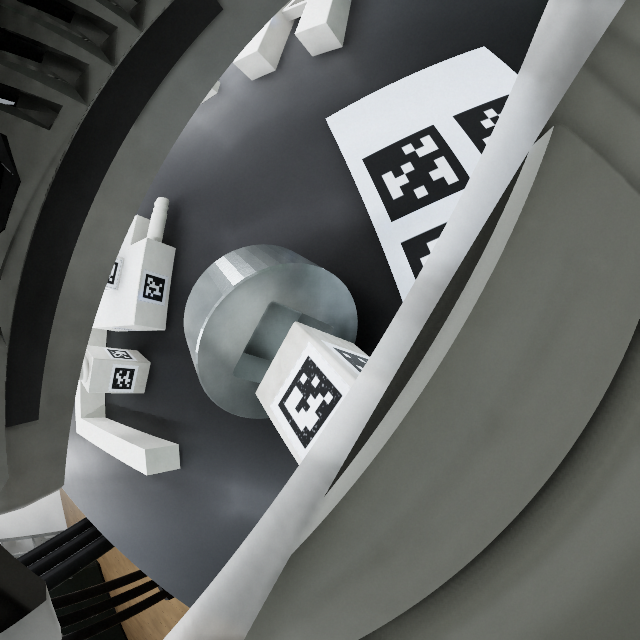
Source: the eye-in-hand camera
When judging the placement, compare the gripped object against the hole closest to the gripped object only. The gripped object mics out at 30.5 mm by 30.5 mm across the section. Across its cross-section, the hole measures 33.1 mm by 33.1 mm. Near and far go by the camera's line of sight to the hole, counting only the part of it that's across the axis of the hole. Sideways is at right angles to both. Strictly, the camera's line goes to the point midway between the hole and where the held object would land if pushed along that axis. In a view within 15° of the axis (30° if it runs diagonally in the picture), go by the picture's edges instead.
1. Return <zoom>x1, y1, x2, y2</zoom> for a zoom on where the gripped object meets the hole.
<zoom>180, 220, 400, 440</zoom>
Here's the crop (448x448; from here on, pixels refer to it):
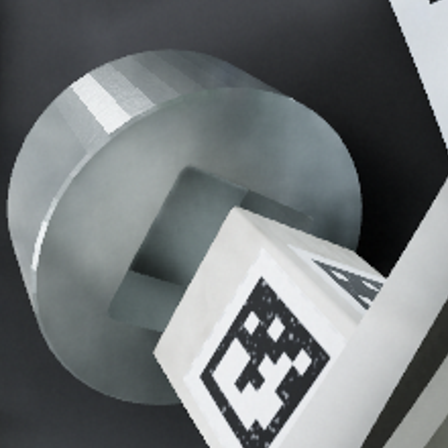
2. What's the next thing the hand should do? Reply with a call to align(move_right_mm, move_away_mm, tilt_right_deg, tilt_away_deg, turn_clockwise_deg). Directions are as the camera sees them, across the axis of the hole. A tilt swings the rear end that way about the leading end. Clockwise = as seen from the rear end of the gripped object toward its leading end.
align(-2.0, -2.1, 0, 0, 1)
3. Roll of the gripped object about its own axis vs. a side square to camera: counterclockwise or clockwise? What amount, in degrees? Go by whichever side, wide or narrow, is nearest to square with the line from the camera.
26 degrees counterclockwise
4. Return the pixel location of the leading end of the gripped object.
(256, 299)
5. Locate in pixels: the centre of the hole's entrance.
(213, 266)
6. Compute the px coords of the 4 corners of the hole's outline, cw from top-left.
(185, 162), (316, 218), (237, 349), (103, 317)
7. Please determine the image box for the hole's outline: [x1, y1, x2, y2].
[103, 162, 316, 349]
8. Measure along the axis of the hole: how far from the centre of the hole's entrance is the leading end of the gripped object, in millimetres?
12 mm
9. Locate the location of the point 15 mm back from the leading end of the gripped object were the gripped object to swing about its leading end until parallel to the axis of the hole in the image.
(299, 348)
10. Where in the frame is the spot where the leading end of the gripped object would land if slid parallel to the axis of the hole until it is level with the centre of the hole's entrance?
(227, 266)
